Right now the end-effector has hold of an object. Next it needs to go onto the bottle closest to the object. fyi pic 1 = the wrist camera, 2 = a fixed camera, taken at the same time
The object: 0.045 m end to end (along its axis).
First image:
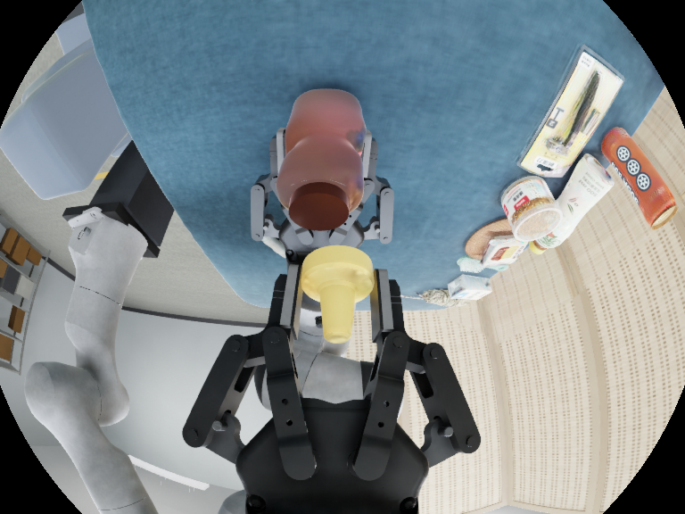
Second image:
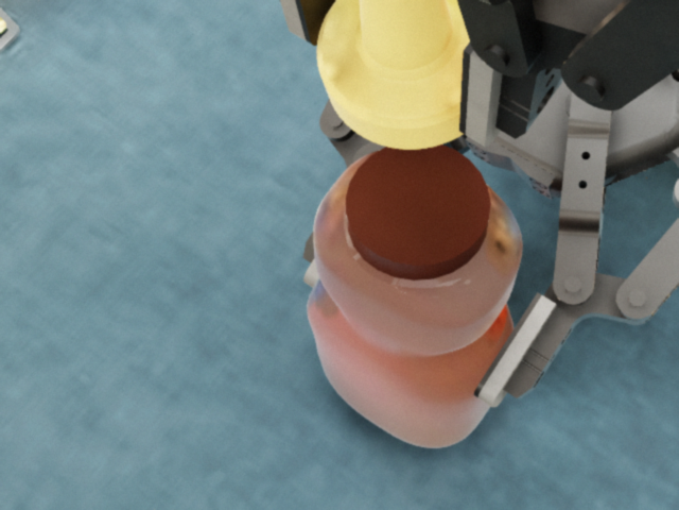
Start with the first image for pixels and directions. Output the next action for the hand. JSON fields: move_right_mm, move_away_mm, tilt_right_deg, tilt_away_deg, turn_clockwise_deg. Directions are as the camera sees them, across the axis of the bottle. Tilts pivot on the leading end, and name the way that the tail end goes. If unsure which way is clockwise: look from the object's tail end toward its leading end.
{"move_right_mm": -12.2, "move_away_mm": -14.6, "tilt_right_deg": 1, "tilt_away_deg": 10, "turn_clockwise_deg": 0}
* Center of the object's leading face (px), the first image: (337, 268)
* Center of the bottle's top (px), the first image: (318, 214)
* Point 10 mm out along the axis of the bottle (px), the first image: (317, 227)
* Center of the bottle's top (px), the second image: (417, 200)
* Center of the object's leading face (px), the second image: (413, 69)
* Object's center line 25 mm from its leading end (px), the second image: (406, 10)
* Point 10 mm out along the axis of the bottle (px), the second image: (419, 179)
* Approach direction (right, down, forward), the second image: [0.04, 0.45, 0.89]
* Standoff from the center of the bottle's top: 29 mm
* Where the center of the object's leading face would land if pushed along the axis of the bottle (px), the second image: (410, 137)
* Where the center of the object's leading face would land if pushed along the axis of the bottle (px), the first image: (337, 228)
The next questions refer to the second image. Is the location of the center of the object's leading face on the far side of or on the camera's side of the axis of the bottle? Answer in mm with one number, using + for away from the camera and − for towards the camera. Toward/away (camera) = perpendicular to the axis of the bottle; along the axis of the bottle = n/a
+19
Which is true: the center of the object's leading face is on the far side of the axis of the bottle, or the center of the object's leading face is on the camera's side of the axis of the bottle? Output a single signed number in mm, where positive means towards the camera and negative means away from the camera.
-19
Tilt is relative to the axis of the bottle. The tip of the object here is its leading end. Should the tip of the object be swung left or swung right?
It should be swung left.
